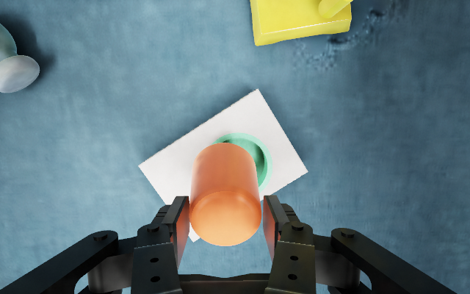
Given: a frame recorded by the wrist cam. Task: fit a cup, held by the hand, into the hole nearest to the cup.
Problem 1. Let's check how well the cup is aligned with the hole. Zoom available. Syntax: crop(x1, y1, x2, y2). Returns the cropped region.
crop(170, 120, 310, 260)
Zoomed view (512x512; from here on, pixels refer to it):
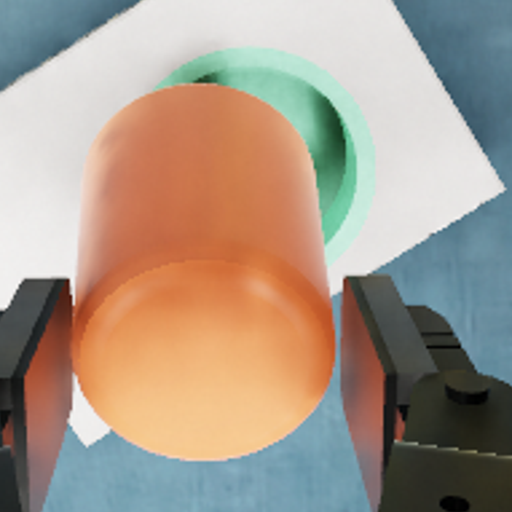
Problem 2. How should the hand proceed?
Tilt the cup's tail end 14.9° toward the top of the picture, pivoting on its leading end. Shift the cup 10.6 mm to the right and 1.1 mm toward the bottom of the picture. Then guide it straight in.
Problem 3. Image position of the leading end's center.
x=199, y=189
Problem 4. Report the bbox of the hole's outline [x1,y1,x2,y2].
[141, 66, 357, 277]
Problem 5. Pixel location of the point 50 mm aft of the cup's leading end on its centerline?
x=195, y=353
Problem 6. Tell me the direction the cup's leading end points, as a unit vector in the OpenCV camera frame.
[-0.03, -0.41, 0.91]
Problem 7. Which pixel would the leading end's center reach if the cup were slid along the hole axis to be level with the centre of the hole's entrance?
x=199, y=168
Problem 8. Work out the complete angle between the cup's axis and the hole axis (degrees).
14.9°
